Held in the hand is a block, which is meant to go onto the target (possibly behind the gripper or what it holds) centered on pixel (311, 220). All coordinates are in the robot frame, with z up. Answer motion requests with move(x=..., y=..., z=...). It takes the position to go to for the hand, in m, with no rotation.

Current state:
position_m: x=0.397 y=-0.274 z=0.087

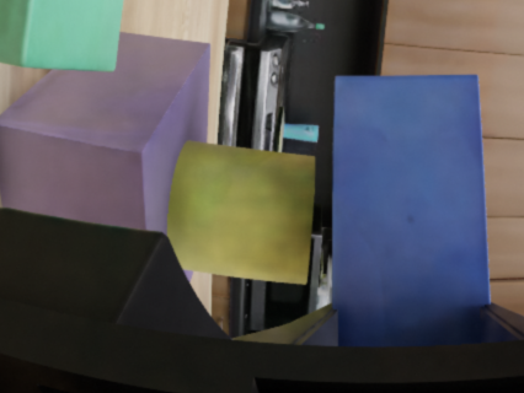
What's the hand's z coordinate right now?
0.087 m
